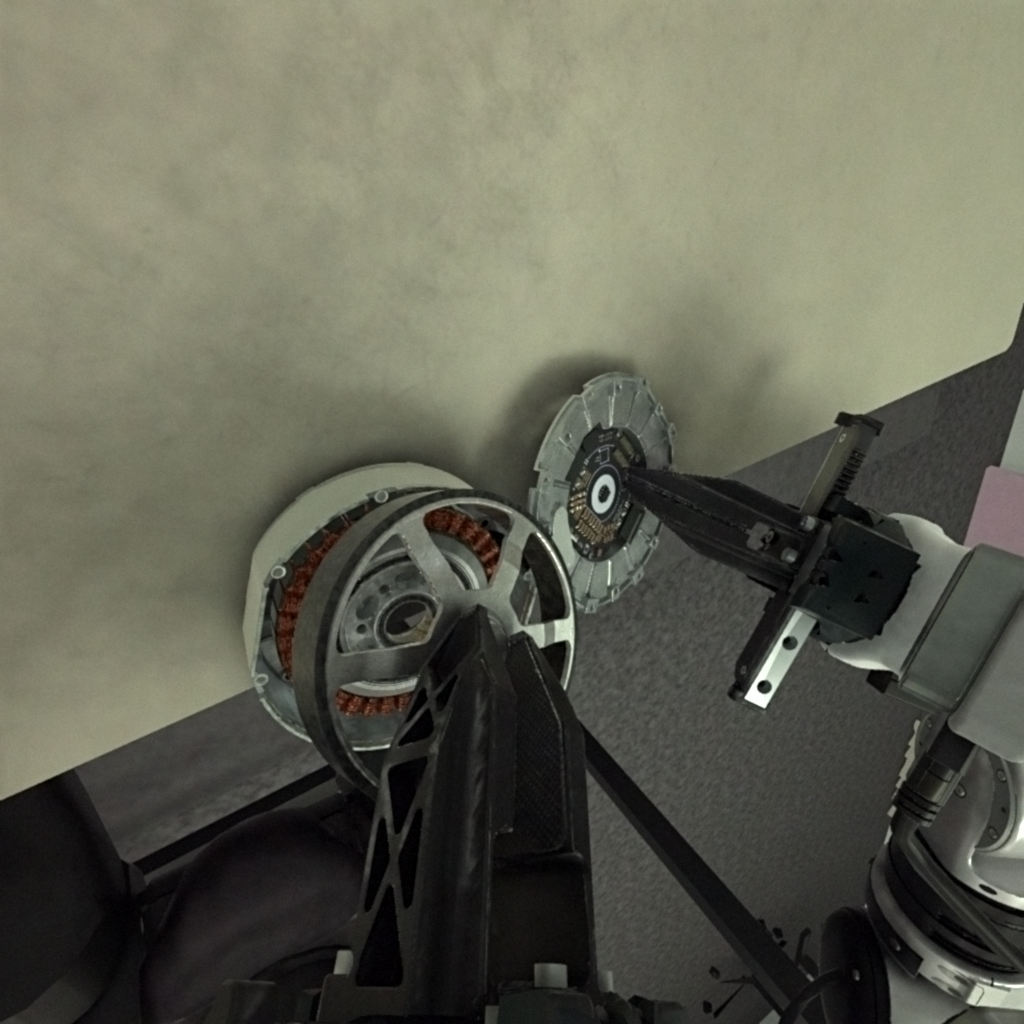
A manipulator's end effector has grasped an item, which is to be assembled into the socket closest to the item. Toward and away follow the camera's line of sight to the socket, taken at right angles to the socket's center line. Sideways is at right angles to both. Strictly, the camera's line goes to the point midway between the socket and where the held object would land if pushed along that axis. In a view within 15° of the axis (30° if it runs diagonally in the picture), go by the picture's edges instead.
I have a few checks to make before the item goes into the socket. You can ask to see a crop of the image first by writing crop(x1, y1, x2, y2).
crop(330, 540, 470, 680)
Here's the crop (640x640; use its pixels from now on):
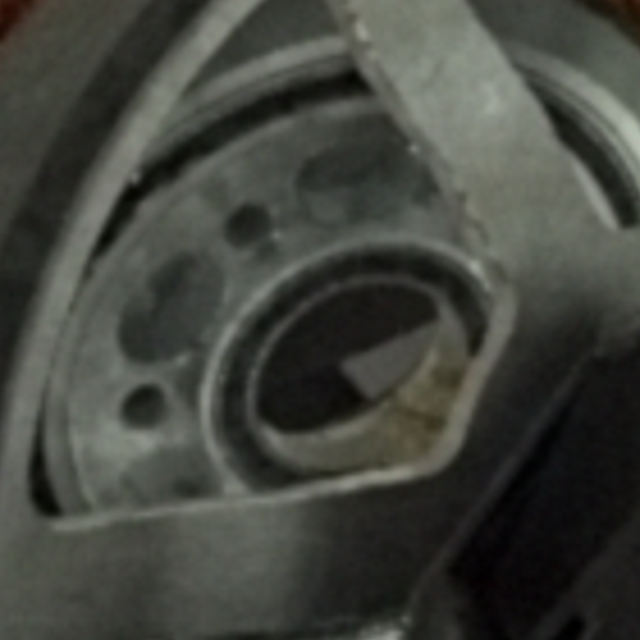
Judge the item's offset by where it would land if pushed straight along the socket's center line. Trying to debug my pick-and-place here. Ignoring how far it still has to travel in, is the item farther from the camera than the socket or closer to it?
Closer
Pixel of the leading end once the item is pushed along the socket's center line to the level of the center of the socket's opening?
(363, 344)
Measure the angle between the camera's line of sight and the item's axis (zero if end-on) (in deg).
33 degrees
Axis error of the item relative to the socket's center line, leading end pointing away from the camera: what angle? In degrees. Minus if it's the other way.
14
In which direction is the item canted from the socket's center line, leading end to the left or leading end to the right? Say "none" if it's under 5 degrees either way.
Left
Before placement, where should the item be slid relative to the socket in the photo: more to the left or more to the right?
It should be slid more to the left.
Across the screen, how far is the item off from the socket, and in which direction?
1.4 mm to the right
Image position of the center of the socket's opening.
(360, 377)
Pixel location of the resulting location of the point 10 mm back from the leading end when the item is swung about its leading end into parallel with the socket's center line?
(473, 510)
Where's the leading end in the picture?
(418, 427)
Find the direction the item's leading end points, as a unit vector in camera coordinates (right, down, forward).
[-0.65, 0.04, 0.76]
